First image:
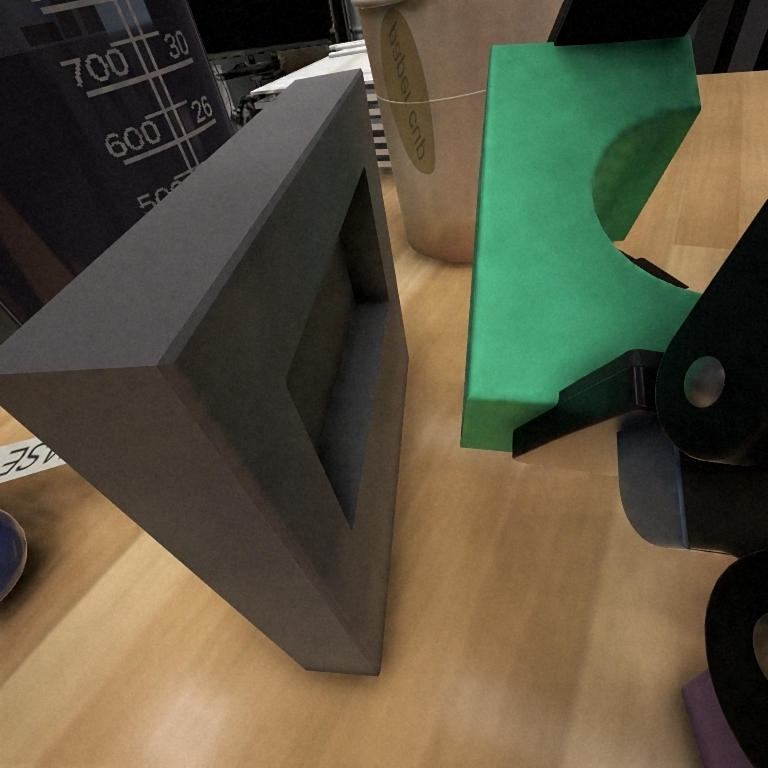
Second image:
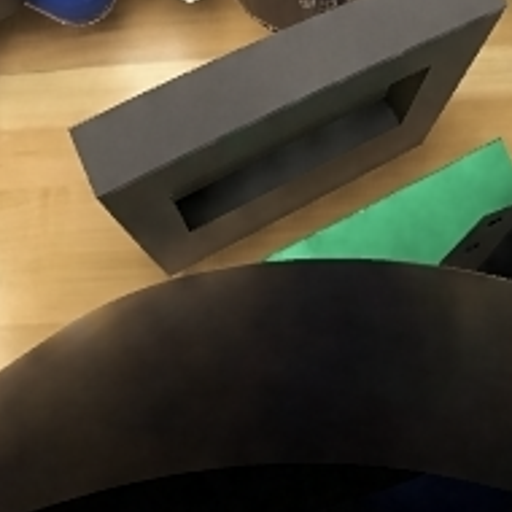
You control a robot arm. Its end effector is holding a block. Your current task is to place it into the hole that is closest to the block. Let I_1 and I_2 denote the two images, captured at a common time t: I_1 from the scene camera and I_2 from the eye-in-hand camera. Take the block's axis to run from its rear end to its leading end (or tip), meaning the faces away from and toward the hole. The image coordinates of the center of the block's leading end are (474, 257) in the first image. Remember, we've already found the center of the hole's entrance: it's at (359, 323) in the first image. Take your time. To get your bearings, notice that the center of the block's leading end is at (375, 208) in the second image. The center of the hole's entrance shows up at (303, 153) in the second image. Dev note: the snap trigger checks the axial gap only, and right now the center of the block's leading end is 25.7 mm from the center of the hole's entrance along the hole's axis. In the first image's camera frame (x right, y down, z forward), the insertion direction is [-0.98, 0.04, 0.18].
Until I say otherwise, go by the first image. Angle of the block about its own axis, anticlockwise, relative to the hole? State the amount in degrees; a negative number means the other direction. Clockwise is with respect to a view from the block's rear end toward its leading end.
25.0

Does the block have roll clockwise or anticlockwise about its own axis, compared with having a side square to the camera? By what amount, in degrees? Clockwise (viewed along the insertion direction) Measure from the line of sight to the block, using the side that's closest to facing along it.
35.9° clockwise

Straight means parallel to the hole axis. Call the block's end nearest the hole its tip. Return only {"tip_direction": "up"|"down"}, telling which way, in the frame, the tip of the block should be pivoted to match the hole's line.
{"tip_direction": "down"}

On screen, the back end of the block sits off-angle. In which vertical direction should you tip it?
Up
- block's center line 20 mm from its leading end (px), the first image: (575, 259)
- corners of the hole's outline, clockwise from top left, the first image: (364, 164), (389, 300), (352, 532), (284, 381)
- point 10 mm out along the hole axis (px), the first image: (403, 320)
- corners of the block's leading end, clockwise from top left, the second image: (232, 272), (500, 136), (498, 151), (280, 261)
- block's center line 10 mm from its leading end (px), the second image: (392, 242)
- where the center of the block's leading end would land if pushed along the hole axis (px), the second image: (326, 129)
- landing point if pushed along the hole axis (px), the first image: (354, 268)
